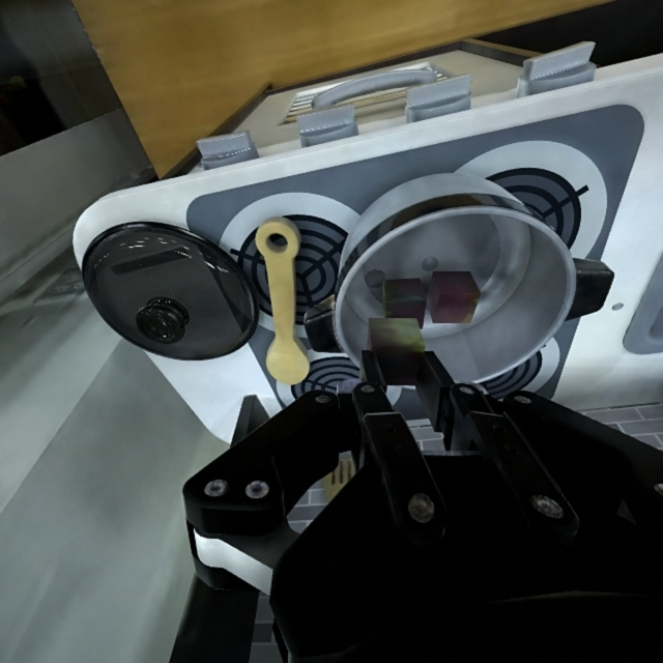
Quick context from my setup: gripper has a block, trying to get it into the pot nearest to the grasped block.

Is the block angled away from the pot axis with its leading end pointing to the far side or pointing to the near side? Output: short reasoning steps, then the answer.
If it were straight, the block would be seen about 44° from end-on
It's seen about 36° from end-on
Its tail end leans 44 - 36 = 8° to the near side, so its leading end points to the far side
=> far side
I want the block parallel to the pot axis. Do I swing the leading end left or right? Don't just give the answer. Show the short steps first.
Leading end at (390, 337)
20 mm back along its center line: (394, 360)
If it were straight, that would be at (394, 364)
The difference has a component of 1.6 px right
At about 2.0 px/mm, that's 1.6 / 2.0 = 0.8 mm
Its tail end leans asin(0.8 / 20) = 2° that way, so its leading end points left
=> right
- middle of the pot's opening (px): (449, 319)
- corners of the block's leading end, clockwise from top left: (368, 317), (416, 317), (411, 355), (366, 355)
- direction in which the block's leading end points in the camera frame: [0.03, -0.57, 0.82]
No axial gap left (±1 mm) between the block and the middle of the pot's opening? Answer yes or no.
no
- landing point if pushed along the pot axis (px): (389, 330)
